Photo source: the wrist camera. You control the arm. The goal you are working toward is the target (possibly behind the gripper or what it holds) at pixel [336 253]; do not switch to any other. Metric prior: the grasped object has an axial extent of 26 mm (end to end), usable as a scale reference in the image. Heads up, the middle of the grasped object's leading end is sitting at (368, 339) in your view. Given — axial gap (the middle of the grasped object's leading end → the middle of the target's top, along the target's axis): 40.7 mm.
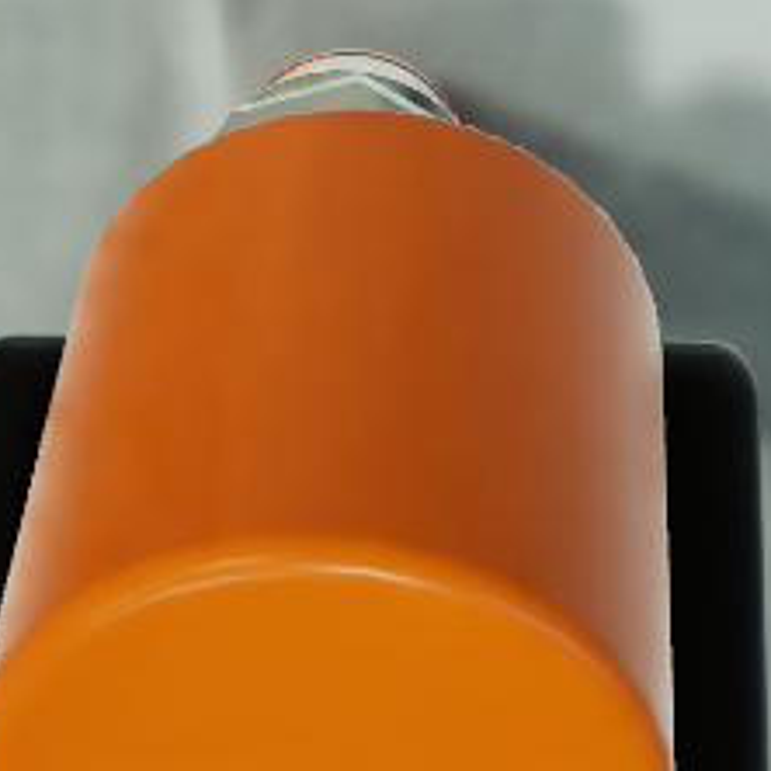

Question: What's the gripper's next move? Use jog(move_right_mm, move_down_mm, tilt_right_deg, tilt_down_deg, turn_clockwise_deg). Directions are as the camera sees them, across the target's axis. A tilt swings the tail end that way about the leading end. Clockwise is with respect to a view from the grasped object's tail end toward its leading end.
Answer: jog(-2.2, -0.6, 3, -32, 0)
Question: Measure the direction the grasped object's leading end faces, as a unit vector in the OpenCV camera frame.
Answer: [0.03, -0.53, 0.85]
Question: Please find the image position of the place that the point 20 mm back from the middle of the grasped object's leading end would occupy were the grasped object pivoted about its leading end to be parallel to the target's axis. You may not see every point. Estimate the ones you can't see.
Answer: (361, 399)
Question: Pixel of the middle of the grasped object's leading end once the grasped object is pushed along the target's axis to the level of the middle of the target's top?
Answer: (377, 263)
